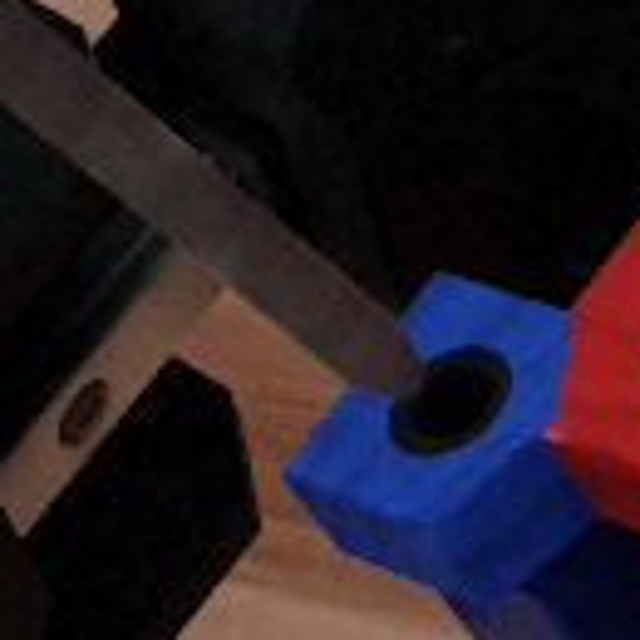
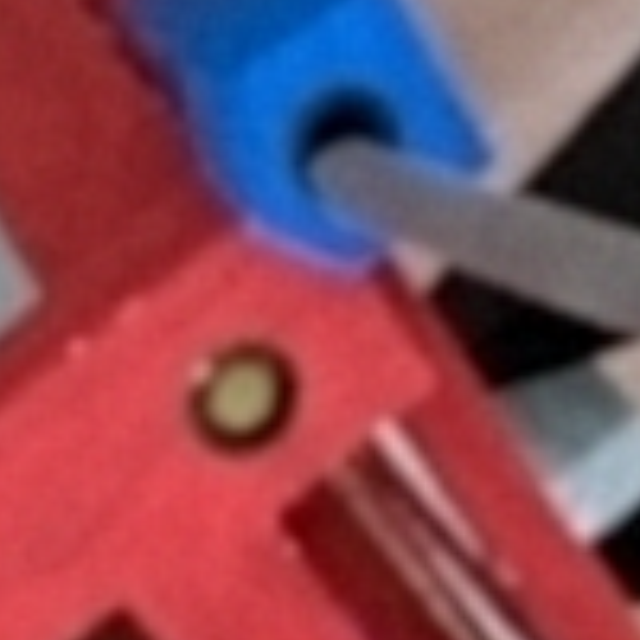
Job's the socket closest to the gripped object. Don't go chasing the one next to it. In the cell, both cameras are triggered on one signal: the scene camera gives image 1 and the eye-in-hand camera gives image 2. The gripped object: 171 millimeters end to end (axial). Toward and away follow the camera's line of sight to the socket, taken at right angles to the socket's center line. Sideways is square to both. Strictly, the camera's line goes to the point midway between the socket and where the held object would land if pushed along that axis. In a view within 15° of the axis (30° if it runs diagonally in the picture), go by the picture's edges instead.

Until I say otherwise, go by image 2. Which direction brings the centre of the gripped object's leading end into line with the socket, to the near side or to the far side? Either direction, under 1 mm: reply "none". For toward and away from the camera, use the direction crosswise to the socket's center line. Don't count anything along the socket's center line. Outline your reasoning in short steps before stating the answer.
Image 2: leading end at [327, 171], socket at [344, 144]
Image 1: leading end at [414, 386], socket at [449, 401]
Let g be the gap along the axis, d the offset away from image 2's camera, and s the offset downward in image 2
s ≈ 1.8 mm
In image 2 it looks 0.4 mm out along the axis: 0.52 g + 0.85 d - 0.01 s = 0.4
In image 1 it looks 1.8 mm out along the axis: 0.76 g + 0.35 d - 0.54 s = 1.8
Solving: g = 4.8 mm, d = -2.4 mm
So: far side

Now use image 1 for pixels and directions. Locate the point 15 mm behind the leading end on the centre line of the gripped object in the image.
[230, 234]

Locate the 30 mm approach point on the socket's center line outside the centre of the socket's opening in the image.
[189, 47]

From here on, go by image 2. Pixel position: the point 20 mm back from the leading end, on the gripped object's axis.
[489, 232]

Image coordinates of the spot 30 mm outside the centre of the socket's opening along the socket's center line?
[546, 362]

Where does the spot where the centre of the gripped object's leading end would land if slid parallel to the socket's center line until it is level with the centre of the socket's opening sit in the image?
[298, 139]

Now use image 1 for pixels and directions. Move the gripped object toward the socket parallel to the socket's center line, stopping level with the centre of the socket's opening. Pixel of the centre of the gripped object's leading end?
[453, 439]

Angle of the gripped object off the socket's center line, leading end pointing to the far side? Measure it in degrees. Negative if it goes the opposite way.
-8

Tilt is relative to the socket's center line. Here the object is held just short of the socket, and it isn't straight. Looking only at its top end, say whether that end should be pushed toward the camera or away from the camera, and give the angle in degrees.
Toward the camera, 8°

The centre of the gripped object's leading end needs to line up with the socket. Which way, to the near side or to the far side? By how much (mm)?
far side, 2.9 mm

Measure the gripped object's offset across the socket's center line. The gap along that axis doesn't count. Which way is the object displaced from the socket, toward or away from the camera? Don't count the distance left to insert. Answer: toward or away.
toward
